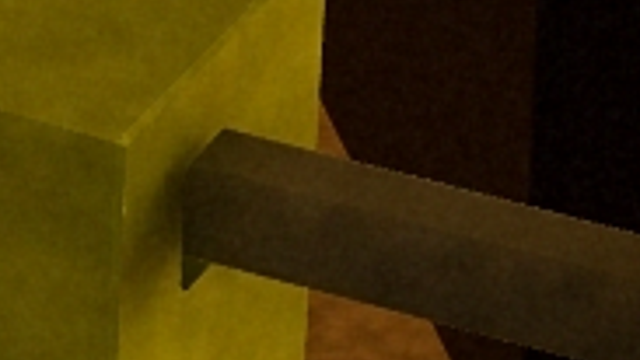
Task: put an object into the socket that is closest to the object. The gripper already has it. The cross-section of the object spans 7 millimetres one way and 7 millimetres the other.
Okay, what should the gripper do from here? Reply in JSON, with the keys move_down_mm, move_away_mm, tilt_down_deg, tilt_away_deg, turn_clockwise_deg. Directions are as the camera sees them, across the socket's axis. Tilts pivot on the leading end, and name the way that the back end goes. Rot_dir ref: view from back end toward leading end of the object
{"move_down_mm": 1.9, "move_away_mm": 5.7, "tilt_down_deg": 1, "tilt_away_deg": 1, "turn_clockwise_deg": 2}
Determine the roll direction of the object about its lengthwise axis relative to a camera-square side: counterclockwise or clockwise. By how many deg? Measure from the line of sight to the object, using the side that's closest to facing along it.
35° counterclockwise
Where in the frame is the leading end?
x=206, y=192
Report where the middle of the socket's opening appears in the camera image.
x=207, y=222
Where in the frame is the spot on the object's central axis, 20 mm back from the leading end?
x=485, y=264
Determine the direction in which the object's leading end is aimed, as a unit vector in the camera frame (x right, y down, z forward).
[-0.89, -0.25, 0.38]
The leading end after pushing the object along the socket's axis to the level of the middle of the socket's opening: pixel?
x=186, y=186
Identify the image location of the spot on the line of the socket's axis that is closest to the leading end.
x=227, y=227
